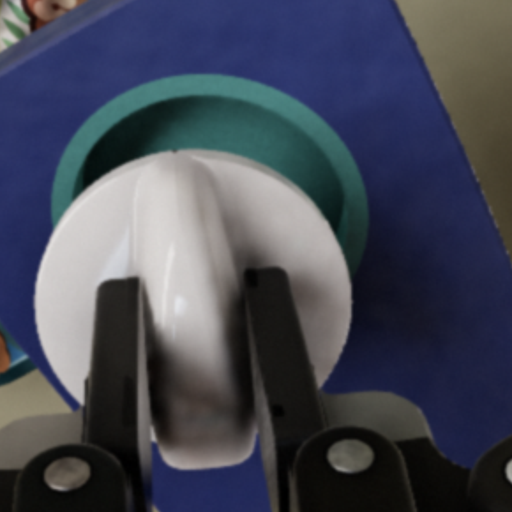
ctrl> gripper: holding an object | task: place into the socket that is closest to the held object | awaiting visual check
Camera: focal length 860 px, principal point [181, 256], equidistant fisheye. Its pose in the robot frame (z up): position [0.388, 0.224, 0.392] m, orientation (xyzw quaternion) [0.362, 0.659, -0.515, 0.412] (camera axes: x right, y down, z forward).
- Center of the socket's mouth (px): [207, 224]
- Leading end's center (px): [193, 299]
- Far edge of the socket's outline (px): [190, 333]
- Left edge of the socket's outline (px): [71, 203]
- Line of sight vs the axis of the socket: 30.8°
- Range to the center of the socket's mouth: 16.0 cm
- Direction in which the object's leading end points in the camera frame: [0.00, -0.37, 0.93]
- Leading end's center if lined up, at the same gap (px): [196, 298]
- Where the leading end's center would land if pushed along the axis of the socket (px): [204, 225]

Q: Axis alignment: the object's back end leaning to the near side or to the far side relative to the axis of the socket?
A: Near side

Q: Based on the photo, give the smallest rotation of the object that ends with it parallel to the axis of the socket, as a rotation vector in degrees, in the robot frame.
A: [1, 0, -13]

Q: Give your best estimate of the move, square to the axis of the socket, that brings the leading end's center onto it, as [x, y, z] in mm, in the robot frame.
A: [-0.4, 0.2, -0.4]

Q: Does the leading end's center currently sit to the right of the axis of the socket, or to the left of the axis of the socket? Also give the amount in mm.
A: Left, 0.5 mm

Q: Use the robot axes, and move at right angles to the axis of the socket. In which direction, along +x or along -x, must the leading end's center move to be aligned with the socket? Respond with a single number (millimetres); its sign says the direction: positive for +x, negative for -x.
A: -0.4

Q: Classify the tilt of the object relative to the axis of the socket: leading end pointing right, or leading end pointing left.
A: Left

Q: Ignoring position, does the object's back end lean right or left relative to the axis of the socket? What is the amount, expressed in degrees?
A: Right, 4.6°

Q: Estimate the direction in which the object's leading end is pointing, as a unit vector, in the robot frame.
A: [-0.17, -0.99, 0.02]

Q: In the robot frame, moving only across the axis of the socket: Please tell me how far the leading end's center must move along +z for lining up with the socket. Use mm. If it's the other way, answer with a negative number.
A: -0.4
